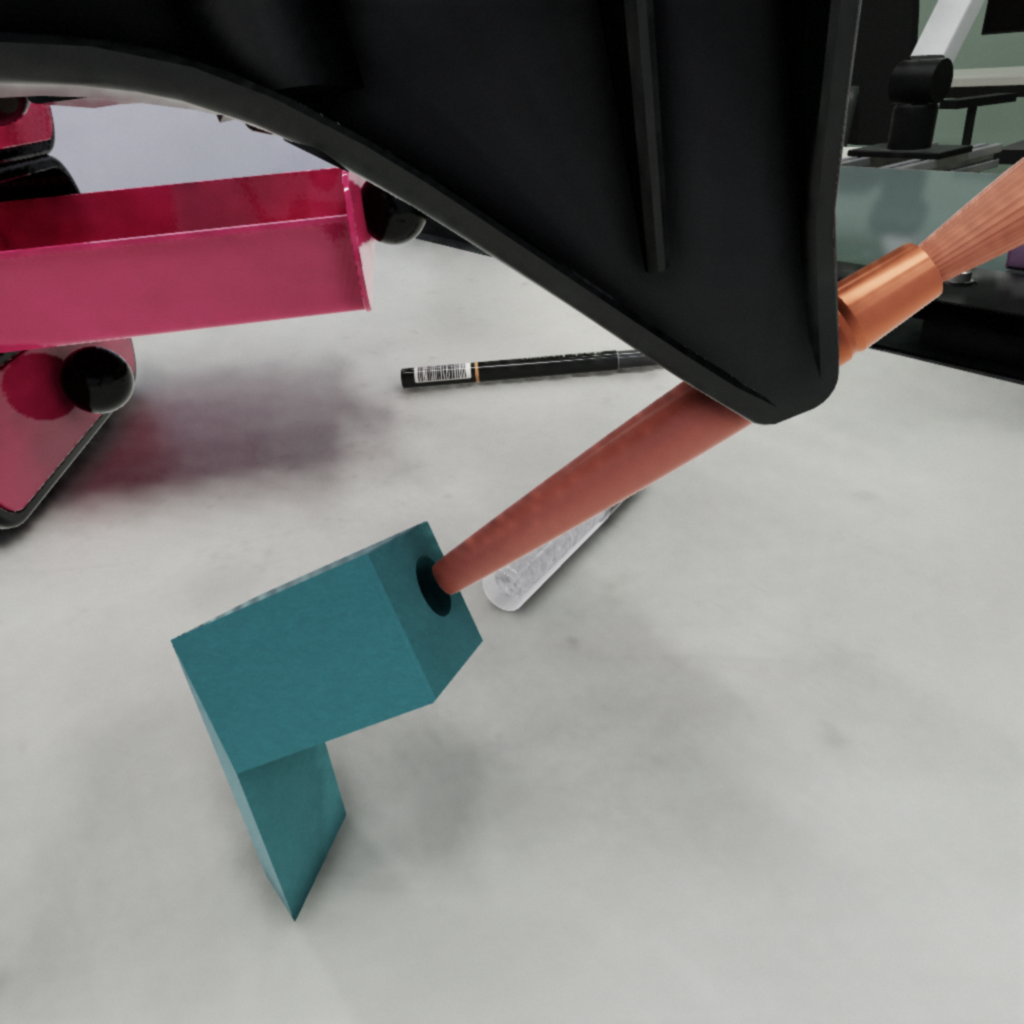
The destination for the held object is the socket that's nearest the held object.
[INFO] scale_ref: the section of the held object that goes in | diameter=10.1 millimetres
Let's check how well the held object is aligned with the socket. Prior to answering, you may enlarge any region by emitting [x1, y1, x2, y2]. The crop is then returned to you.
[350, 400, 600, 650]
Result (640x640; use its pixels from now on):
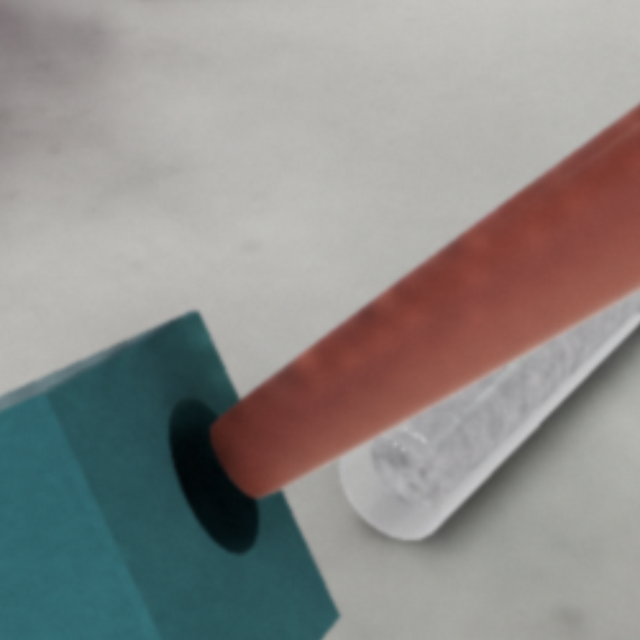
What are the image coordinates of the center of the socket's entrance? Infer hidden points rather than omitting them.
(215, 475)
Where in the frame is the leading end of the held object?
(225, 468)
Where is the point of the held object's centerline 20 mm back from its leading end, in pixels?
(464, 313)
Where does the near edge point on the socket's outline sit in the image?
(181, 489)
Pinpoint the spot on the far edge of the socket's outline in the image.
(245, 462)
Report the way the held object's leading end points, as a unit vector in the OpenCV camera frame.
[-0.82, 0.54, 0.19]
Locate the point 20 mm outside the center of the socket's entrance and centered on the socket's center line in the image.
(472, 368)
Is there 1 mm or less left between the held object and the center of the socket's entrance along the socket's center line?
yes
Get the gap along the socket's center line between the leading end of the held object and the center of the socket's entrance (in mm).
0.8
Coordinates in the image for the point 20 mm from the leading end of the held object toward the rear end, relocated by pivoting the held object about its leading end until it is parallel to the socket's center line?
(483, 361)
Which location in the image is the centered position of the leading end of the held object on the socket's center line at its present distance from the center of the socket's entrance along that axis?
(224, 471)
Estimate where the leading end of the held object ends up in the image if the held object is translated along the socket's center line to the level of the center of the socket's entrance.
(215, 472)
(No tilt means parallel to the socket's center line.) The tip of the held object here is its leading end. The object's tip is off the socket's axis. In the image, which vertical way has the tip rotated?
Down
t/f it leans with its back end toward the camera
false
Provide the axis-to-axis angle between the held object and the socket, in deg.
11
